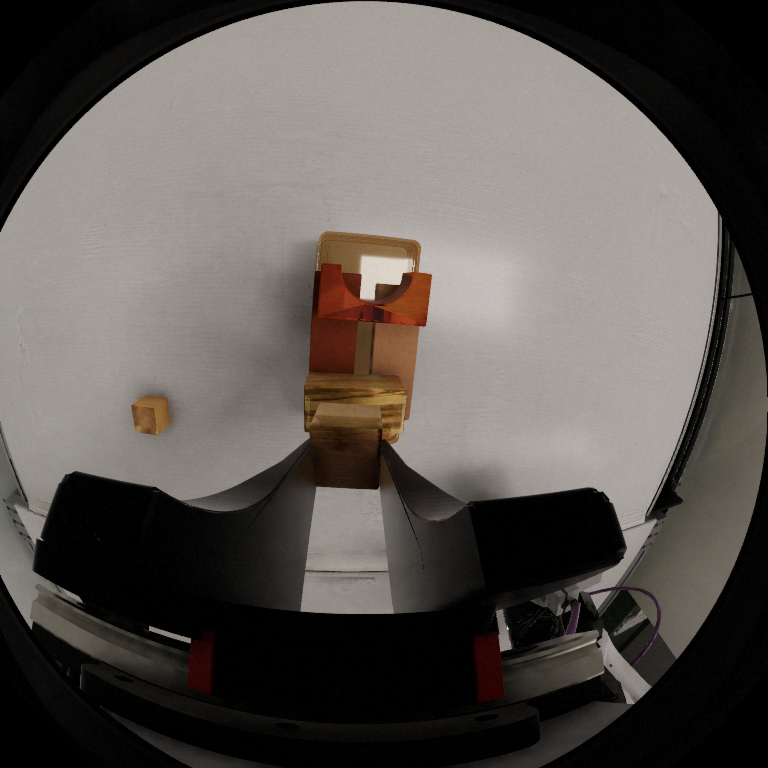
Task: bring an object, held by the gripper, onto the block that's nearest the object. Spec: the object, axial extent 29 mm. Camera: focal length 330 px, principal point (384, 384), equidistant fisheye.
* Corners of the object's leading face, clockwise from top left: (319, 401), (380, 404), (377, 459), (319, 456)

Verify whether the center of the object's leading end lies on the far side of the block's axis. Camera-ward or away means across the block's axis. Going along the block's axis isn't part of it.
No

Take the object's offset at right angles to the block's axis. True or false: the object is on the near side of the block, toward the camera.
True

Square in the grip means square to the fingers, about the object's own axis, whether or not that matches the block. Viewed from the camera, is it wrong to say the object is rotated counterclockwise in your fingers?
Yes

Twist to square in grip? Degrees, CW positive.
-2°

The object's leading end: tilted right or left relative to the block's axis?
Right

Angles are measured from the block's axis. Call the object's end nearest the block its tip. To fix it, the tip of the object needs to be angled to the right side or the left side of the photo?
It needs to be angled to the left side.
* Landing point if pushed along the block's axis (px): (347, 408)
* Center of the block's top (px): (355, 411)
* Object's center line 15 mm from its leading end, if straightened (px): (350, 446)

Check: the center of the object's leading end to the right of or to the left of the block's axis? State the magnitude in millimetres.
Left, 4 mm

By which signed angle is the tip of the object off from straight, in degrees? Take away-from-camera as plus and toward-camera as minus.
+3°

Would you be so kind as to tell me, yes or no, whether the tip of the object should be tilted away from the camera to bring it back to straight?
No
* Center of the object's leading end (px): (348, 431)
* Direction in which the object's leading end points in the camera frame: [-0.05, -0.26, 0.96]

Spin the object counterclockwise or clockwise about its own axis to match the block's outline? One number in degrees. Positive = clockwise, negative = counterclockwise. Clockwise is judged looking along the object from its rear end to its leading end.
0
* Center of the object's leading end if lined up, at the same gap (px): (358, 435)
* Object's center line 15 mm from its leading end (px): (347, 444)
